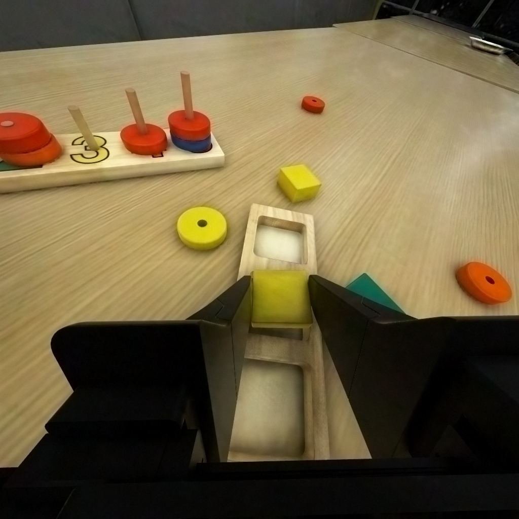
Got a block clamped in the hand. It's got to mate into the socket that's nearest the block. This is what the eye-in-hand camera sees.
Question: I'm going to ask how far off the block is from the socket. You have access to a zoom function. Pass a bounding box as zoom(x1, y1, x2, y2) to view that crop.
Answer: zoom(210, 230, 350, 370)
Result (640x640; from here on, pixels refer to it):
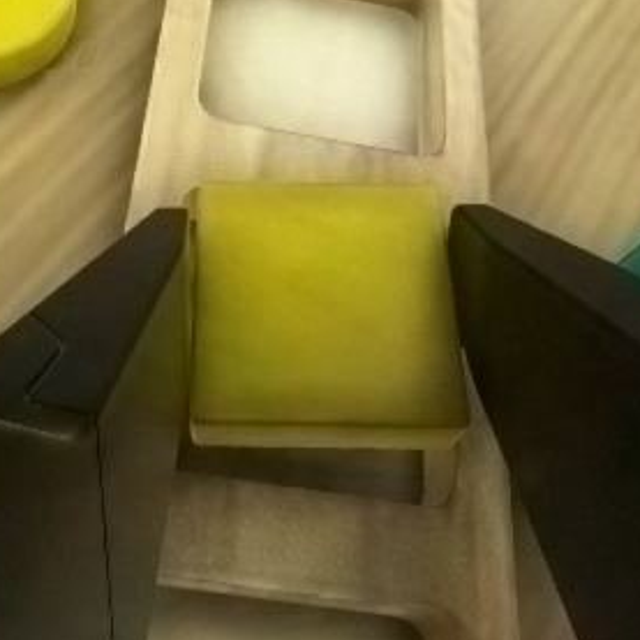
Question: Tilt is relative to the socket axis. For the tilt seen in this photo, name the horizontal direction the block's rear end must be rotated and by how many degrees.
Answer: Right, 9°
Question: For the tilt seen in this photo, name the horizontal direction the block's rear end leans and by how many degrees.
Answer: Left, 9°
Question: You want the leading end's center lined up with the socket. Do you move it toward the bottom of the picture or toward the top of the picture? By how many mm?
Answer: 0.0 mm
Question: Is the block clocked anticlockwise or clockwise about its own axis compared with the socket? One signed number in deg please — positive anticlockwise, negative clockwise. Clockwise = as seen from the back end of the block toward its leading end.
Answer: +5
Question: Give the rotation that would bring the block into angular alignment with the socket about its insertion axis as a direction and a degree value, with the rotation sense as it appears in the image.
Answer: clockwise 5 deg
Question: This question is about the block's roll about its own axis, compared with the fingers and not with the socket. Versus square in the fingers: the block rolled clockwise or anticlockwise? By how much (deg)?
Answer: Clockwise, 2°
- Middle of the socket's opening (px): [311, 333]
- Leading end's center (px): [316, 325]
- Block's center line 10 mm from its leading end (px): [323, 294]
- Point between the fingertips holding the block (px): [309, 246]
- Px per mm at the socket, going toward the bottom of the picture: 7.3
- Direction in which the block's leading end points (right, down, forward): [-0.01, 0.55, 0.83]
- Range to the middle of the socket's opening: 12.1 cm
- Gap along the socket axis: 3.1 mm
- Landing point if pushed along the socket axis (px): [310, 333]
